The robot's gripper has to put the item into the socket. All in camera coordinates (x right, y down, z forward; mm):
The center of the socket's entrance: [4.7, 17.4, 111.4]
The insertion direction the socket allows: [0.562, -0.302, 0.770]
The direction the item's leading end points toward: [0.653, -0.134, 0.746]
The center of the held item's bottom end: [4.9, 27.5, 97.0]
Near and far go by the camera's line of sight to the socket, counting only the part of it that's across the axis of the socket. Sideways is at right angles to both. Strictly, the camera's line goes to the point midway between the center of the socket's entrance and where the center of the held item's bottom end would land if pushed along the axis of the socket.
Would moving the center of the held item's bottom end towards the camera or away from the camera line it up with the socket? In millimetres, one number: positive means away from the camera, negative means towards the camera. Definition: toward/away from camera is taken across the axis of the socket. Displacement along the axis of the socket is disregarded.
2.7
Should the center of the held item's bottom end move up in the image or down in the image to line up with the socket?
Up
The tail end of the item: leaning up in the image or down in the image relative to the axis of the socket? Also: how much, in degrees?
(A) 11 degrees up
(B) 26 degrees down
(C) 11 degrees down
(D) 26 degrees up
A
